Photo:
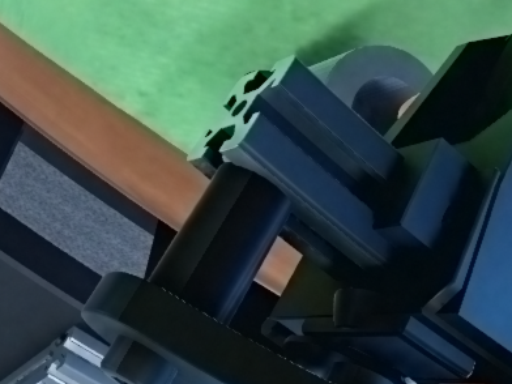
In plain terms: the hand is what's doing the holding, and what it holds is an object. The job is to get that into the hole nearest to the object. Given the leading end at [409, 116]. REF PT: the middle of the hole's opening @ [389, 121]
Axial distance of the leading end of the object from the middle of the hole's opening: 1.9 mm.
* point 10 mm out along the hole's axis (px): [419, 113]
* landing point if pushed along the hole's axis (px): [403, 118]

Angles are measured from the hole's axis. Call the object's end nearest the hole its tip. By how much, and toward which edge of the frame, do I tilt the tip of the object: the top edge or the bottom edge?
8° toward the bottom edge

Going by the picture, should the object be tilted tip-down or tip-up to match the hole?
tip-down

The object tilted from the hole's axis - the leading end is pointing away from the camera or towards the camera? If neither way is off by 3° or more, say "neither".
away

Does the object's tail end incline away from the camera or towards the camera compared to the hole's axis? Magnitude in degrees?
towards, 10°

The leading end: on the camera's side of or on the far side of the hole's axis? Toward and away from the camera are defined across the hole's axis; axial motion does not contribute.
far side

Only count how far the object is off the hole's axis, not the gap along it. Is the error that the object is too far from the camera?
Yes
